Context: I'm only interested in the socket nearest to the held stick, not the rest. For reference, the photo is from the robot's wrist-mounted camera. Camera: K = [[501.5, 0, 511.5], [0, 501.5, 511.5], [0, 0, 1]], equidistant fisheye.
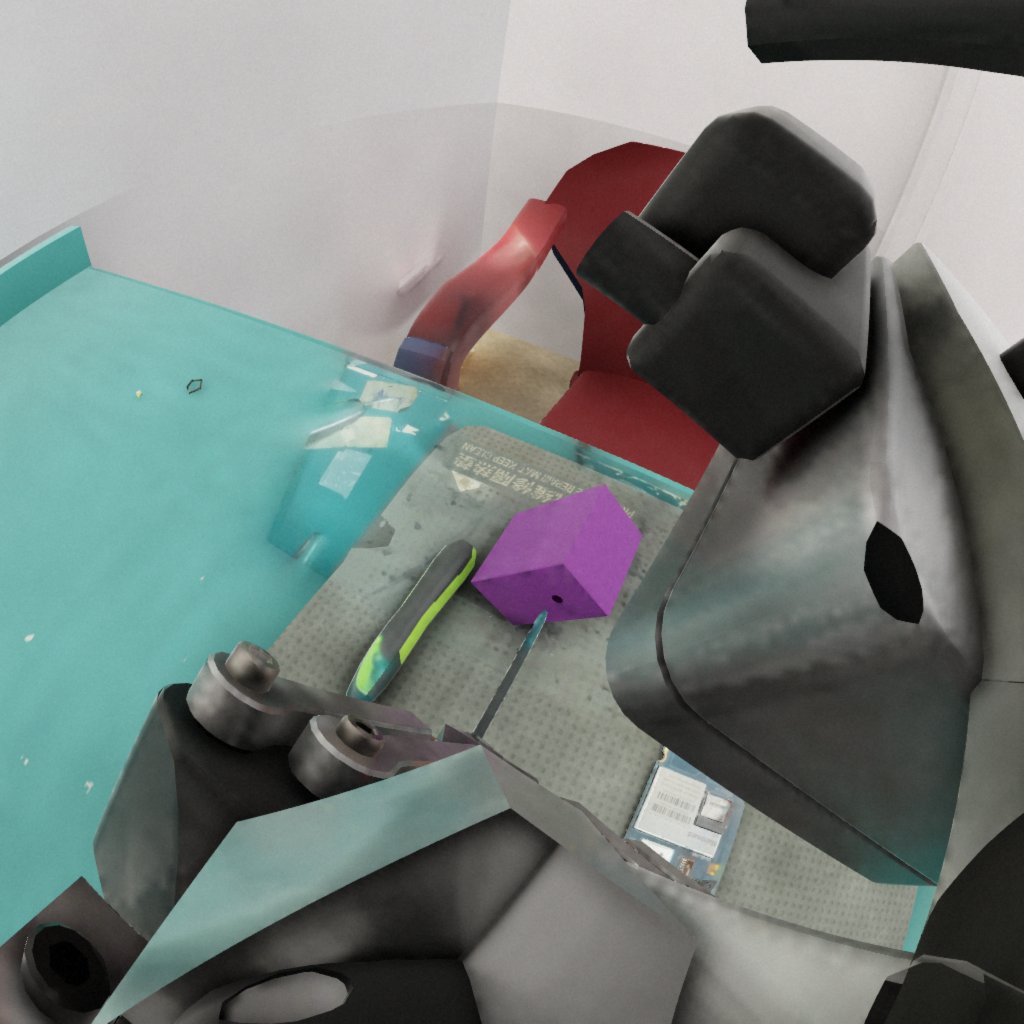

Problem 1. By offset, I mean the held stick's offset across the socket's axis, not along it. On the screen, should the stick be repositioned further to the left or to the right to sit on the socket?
It should be repositioned further to the right.

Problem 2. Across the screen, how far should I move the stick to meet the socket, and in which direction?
2 mm to the right

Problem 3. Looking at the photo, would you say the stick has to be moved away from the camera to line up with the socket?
No

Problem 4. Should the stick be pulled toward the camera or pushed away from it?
pulled

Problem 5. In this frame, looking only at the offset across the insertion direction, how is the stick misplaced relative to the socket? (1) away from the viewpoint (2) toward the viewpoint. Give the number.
1

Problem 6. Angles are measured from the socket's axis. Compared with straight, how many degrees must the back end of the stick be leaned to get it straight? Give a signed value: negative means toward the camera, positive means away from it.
+10°

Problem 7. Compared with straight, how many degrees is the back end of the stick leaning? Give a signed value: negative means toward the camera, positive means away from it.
-10°
